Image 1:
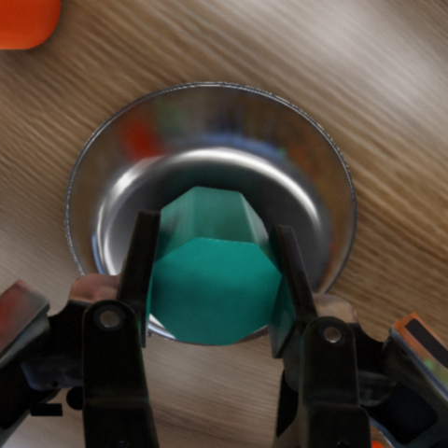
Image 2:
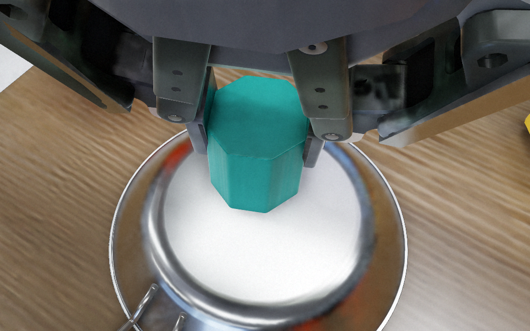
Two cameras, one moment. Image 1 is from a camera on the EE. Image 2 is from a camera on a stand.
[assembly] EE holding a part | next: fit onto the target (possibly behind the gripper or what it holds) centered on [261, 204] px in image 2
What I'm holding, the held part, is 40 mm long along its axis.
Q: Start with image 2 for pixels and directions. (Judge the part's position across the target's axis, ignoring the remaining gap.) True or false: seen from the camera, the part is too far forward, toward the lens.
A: False
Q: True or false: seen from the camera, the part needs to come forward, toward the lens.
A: True
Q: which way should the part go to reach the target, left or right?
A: right
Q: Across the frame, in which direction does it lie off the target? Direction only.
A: left
